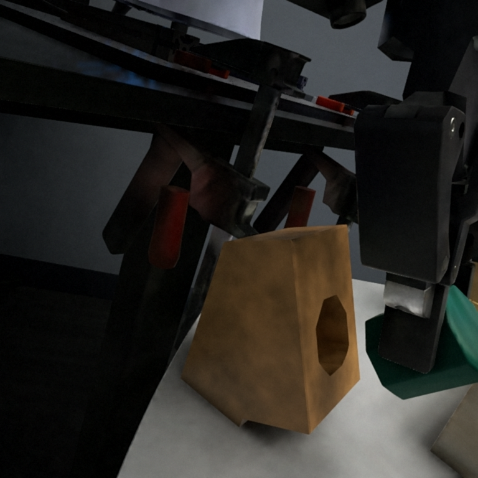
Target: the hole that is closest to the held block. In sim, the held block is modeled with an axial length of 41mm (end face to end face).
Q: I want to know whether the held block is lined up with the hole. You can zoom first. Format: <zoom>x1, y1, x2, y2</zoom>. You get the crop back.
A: <zoom>218, 218, 478, 478</zoom>
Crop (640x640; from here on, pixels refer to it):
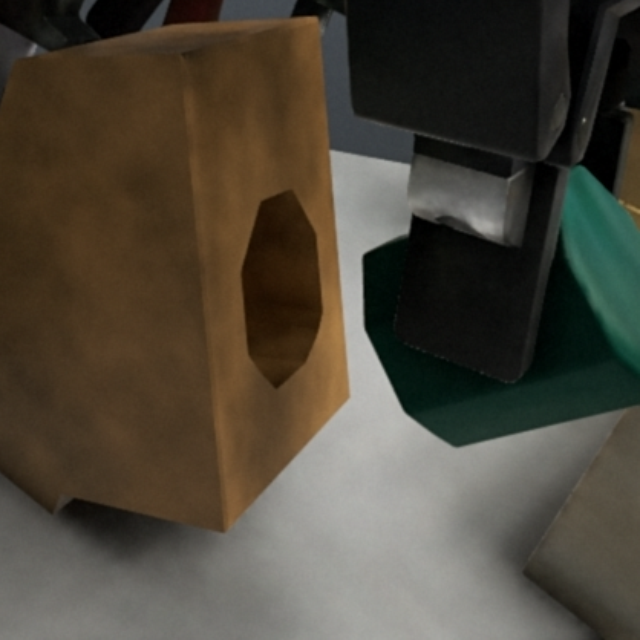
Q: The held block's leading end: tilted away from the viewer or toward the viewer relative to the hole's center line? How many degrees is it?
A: 13° away
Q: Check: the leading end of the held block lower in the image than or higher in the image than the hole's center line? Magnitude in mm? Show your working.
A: Leading end at [421, 338], hole at [285, 286]
Gap along the axis ≈ 28.9 mm
Pushed straight in, it lands at [282, 322]
Its miss has a component of 36.8 px toward the bottom of the picture
Scale that way ≈ 4.85 px/mm
Offset = 36.8 / 4.85 = 7.6 mm
Answer: 7.6 mm lower
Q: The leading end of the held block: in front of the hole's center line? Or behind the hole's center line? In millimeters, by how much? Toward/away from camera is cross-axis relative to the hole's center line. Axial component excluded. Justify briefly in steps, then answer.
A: Leading end at [421, 338], hole at [285, 286]
Gap along the axis ≈ 28.9 mm
Pushed straight in, it lands at [282, 322]
Its miss has a component of 0.9 px toward the viewer
Scale that way ≈ 1.93 px/mm
Offset = 0.9 / 1.93 = 0.5 mm
Answer: 0.5 mm in front
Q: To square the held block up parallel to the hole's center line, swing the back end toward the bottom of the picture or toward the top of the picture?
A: Down
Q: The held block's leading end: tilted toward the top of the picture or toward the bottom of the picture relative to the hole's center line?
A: Down
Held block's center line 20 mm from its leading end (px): [515, 309]
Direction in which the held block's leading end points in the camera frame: [-0.66, 0.43, 0.62]
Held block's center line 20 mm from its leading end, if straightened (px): [530, 350]
